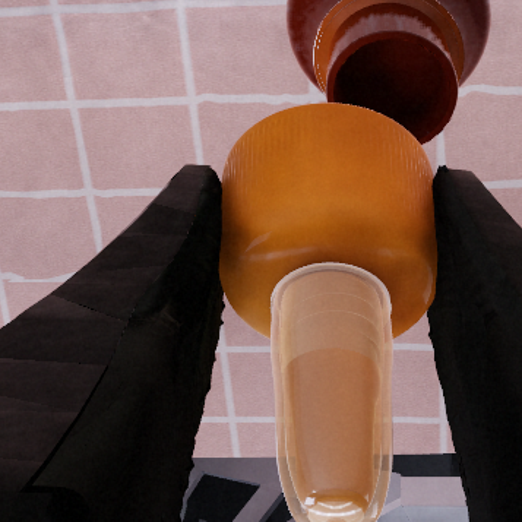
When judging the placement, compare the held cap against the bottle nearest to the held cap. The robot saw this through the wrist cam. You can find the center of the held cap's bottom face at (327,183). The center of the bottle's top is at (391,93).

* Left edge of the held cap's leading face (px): (222,183)
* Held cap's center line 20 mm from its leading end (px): (327,289)
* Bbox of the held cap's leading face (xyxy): [222, 100, 432, 255]
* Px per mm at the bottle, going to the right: 5.4
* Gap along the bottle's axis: 29.6 mm
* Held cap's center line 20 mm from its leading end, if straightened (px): (318,260)
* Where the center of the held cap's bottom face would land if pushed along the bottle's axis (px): (336,106)

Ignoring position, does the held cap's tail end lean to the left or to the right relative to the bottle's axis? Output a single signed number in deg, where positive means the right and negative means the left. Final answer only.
+3

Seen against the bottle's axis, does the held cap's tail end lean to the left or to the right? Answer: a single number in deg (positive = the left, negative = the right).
-3

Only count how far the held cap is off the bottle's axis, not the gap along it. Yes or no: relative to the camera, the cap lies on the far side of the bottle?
Yes

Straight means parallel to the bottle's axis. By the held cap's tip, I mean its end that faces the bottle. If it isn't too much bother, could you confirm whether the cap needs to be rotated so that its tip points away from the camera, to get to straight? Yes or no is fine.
Yes

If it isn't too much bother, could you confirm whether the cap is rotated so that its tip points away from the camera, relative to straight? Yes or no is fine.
No

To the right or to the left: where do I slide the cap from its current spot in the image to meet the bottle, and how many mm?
To the right, 10.3 mm

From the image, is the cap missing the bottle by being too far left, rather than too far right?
Yes
